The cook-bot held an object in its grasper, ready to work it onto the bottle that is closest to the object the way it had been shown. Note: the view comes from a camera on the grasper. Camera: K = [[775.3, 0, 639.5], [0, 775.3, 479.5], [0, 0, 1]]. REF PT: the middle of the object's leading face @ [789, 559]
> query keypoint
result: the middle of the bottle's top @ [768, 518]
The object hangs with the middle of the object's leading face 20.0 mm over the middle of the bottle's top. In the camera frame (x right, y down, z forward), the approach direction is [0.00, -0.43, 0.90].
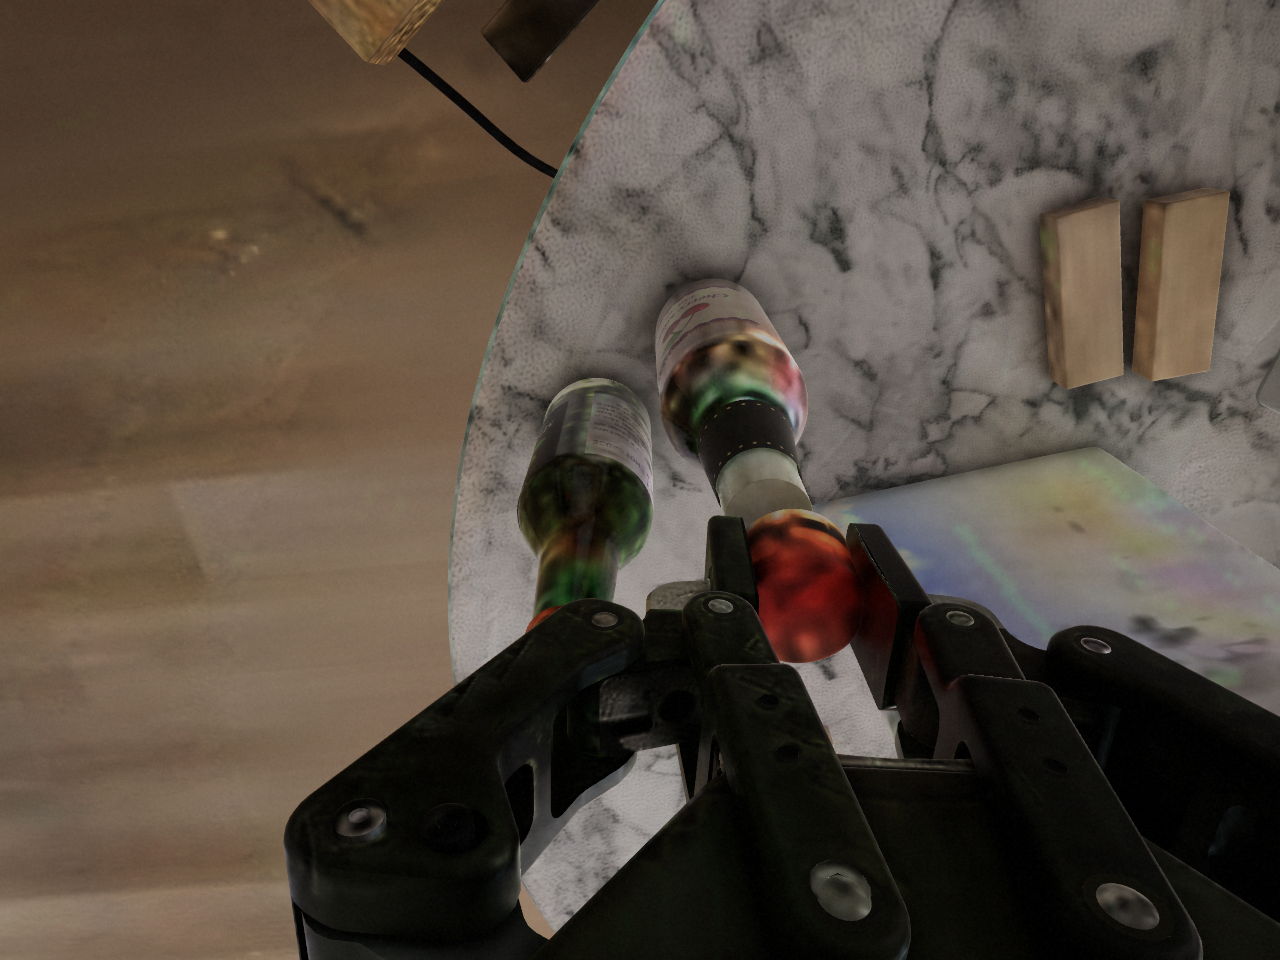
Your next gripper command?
Shift the object 1.7 mm left. Then slide it straight on.
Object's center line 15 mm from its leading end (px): [800, 598]
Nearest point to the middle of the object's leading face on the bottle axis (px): [782, 562]
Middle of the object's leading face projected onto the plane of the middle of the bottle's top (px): [775, 516]
